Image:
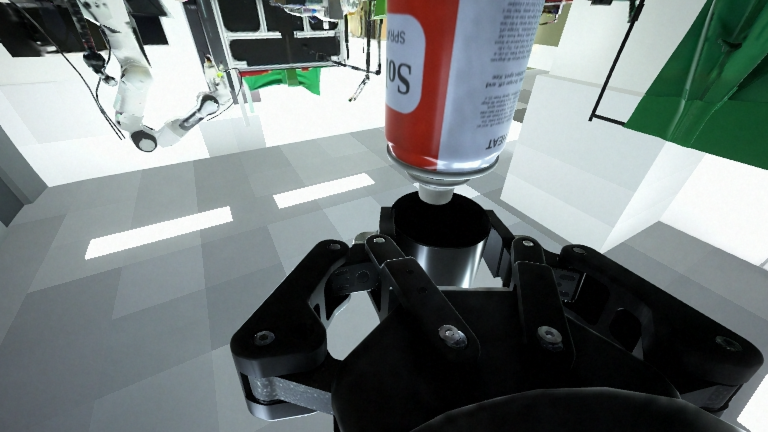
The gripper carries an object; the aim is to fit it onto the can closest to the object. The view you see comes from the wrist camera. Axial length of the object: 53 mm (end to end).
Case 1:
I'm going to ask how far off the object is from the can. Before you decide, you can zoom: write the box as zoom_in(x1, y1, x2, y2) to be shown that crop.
zoom_in(350, 160, 530, 340)
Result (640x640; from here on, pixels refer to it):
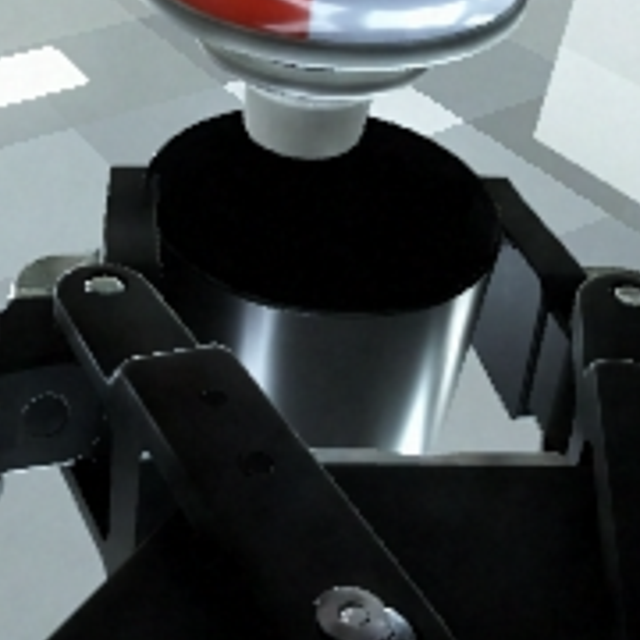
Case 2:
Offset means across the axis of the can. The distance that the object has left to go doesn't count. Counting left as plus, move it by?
3.7 mm
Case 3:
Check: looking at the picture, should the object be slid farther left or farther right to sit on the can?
Farther left
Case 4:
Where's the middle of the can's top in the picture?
(302,129)
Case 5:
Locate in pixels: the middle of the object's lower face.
(318,195)
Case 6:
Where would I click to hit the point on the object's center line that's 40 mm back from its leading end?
(288,385)
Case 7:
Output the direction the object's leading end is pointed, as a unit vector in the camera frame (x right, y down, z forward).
[0.02, -0.81, -0.59]
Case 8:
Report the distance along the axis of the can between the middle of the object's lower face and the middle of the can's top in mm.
10.8 mm
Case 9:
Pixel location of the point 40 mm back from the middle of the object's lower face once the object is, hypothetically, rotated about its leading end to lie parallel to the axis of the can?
(288,385)
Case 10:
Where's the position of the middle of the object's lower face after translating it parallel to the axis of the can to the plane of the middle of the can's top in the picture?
(328,134)
